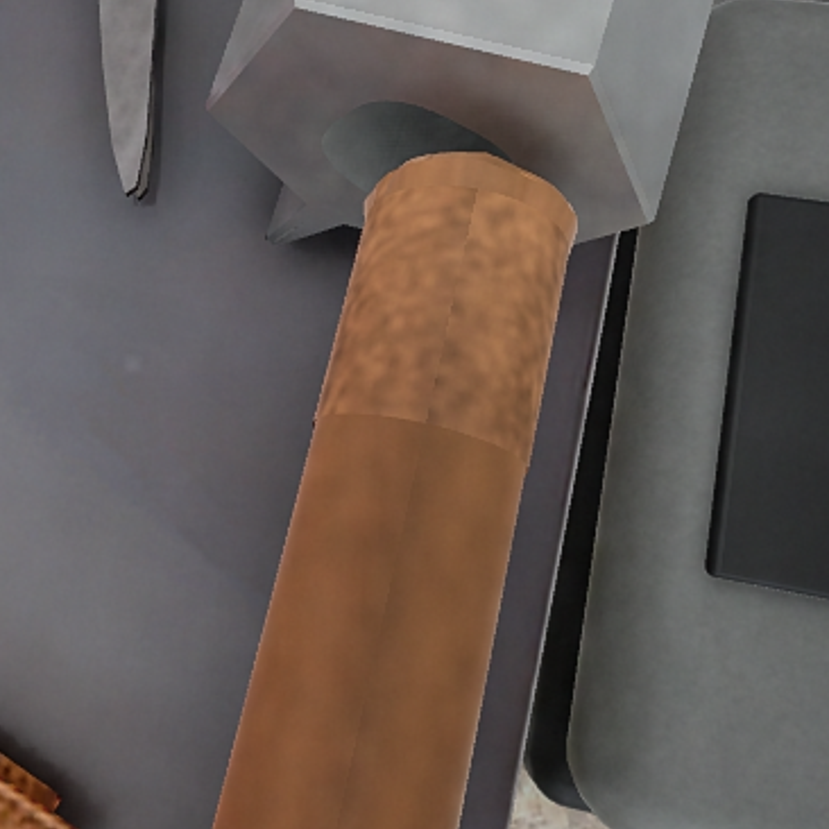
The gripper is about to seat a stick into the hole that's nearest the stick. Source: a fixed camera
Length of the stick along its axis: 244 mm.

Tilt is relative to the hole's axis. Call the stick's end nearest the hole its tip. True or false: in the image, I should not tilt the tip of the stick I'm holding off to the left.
True

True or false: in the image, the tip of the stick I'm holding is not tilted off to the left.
False

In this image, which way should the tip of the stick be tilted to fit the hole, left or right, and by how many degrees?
Right, 4 degrees

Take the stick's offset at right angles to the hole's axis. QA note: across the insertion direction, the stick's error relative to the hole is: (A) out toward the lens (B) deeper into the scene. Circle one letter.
A

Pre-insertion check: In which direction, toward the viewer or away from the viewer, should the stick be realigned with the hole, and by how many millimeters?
Away from the viewer, 6.6 mm

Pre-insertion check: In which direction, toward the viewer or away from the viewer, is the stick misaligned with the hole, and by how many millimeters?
Toward the viewer, 6.6 mm

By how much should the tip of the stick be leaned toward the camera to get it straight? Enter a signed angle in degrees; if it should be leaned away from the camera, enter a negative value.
5°

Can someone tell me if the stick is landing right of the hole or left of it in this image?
It's landing right of it.

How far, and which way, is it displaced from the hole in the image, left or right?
5.8 mm right

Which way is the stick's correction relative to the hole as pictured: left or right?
Left
